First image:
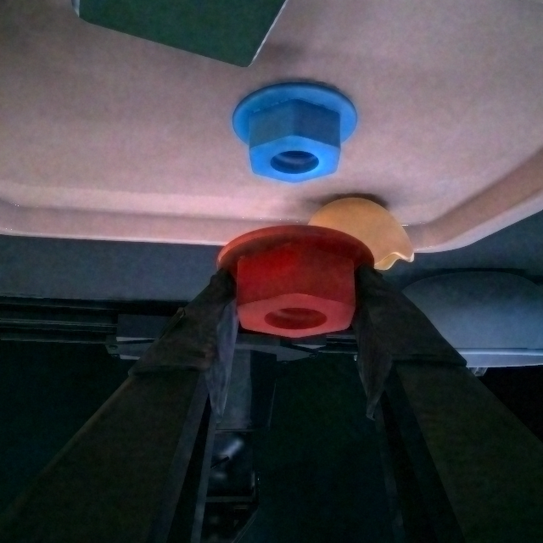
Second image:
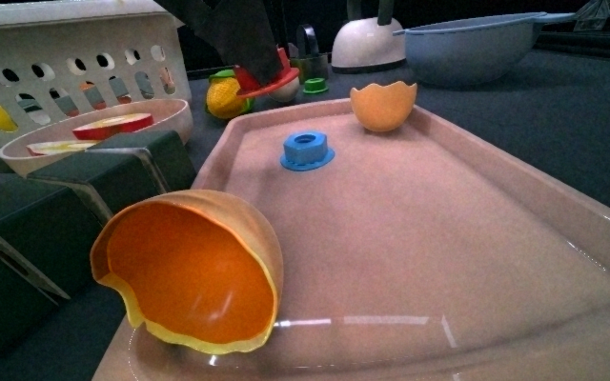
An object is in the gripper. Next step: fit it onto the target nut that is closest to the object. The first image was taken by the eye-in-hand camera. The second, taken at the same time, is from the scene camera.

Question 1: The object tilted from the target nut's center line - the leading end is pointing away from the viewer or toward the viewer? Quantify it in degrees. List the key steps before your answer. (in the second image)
If it were straight, the object would be seen about 81° from end-on
It's seen about 80° from end-on
Its back end leans 81 - 80 = 1° toward the viewer, so its leading end points away from the viewer
=> 1 degree away

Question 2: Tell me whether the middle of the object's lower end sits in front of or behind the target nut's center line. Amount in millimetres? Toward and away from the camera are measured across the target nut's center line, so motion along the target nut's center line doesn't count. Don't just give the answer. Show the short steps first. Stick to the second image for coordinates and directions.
The second image: leading end at (268, 85), target nut at (304, 138)
The first image: leading end at (294, 263), target nut at (294, 163)
Let g be the gap along the axis, d the offset away from the second image's camera, and s the offset to the right in the second image
s ≈ -15.1 mm
In the second image it looks 29.0 mm out along the axis: 0.93 g + 0.37 d + 0.02 s = 29.0
In the first image it looks 0.1 mm across the axis (right is positive): 0.99 d - 0.14 s = 0.1
Solving: g = 32.3 mm, d = -2.0 mm
=> 2.0 mm in front

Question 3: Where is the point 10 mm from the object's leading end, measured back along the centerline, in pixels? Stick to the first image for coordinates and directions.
(295, 305)

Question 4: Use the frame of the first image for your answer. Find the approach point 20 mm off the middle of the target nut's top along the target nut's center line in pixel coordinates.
(294, 233)

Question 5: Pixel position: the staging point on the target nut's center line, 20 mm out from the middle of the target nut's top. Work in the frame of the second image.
(300, 104)

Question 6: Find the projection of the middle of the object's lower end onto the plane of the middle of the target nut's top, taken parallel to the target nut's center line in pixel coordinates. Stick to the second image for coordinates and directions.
(280, 143)

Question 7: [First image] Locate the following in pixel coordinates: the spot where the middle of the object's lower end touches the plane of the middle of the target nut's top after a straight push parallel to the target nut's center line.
(294, 132)
